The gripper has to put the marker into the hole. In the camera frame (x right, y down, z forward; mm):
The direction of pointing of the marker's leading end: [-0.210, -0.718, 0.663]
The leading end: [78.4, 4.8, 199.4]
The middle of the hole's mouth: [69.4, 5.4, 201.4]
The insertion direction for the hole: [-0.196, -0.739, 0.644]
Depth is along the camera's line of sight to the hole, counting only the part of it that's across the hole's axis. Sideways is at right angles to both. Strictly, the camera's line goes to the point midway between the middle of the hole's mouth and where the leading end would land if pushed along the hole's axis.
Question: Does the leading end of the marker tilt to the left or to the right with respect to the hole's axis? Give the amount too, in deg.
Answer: Left, 2 degrees
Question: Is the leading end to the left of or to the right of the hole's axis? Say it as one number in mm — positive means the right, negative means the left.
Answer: +8.3
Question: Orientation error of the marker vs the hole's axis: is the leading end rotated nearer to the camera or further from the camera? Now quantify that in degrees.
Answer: Further, 1 degree
